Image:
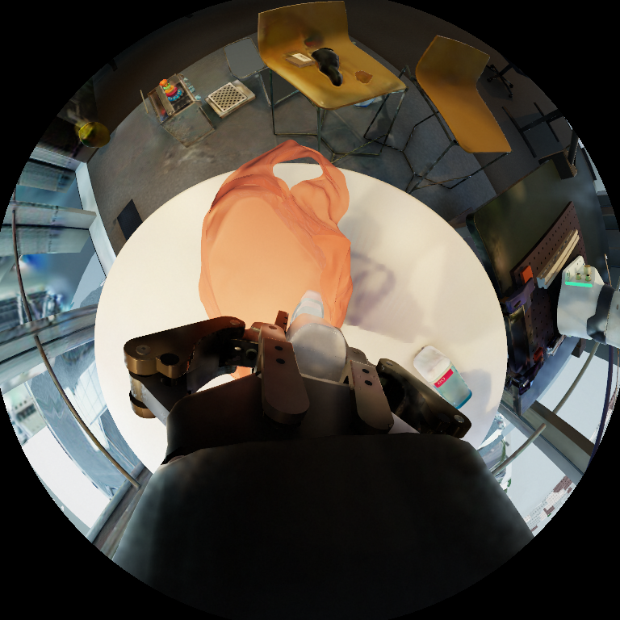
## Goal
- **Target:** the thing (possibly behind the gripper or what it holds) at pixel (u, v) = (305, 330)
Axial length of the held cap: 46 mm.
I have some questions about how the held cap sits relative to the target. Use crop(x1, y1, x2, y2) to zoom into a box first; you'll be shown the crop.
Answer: crop(260, 270, 390, 400)
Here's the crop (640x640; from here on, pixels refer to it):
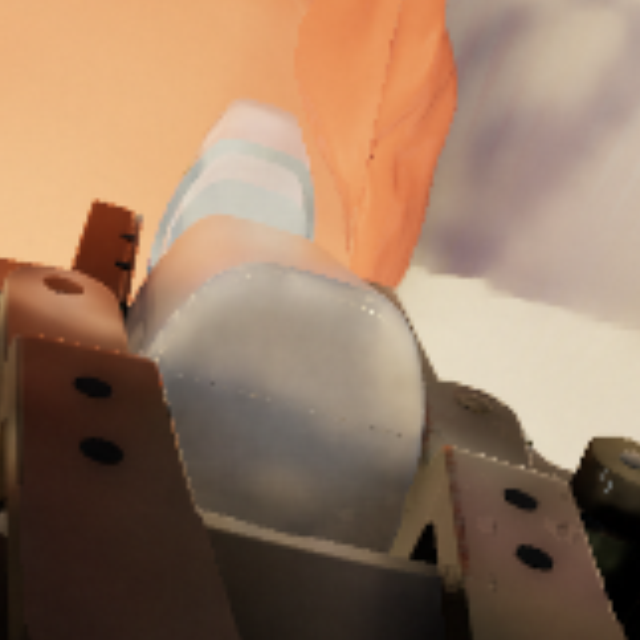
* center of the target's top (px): (224, 297)
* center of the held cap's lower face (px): (218, 387)
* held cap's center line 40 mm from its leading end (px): (247, 491)
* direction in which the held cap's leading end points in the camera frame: [-0.10, -0.08, 0.99]
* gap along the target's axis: 40.2 mm
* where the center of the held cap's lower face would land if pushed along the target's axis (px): (229, 298)

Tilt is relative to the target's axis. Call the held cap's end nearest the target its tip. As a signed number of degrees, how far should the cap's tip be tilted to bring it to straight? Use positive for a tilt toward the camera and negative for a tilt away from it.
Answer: +8°

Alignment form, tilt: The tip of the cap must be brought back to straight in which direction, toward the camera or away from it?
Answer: The tip must be brought back 8° toward the camera.

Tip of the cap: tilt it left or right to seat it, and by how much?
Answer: Right by 6°

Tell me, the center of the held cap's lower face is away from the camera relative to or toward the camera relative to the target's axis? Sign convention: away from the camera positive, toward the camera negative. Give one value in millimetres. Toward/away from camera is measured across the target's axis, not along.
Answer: +0.1
